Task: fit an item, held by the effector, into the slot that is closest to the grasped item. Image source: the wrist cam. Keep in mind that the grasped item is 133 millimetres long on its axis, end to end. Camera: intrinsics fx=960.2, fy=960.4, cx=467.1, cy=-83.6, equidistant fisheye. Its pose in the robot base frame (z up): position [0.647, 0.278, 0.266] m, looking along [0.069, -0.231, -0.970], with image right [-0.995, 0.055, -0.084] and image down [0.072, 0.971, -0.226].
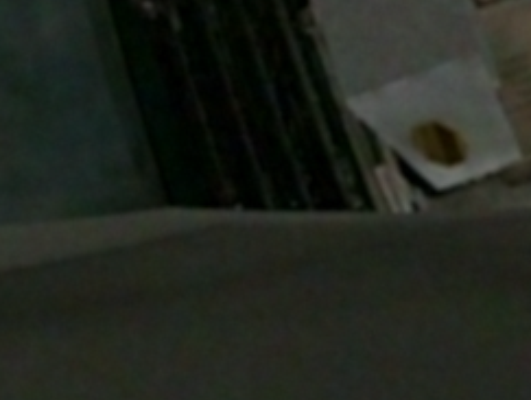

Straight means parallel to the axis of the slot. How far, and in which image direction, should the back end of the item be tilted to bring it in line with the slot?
6° to the left
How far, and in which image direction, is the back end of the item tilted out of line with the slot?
6° to the right
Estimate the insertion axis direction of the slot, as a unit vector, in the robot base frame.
[0.30, -0.93, -0.20]
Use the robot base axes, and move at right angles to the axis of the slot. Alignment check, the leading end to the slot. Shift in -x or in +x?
-x
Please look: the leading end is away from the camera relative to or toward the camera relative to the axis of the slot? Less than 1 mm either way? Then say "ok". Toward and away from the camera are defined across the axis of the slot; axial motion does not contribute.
Toward
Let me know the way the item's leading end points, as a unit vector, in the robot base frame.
[0.39, -0.90, -0.17]
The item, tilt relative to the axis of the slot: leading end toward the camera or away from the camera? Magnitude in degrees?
Toward, 1 degree
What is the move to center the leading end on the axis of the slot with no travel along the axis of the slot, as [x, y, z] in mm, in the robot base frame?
[-6.9, 0.8, -14.2]
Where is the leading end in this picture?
[400, 181]
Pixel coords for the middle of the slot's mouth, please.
[442, 147]
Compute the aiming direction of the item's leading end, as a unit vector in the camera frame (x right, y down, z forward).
[-0.42, -0.81, 0.40]
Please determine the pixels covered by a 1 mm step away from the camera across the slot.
1.3
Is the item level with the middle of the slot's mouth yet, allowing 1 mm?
No
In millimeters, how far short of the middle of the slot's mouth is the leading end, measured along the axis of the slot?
6.2 mm
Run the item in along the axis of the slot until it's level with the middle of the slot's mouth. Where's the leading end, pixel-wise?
[387, 145]
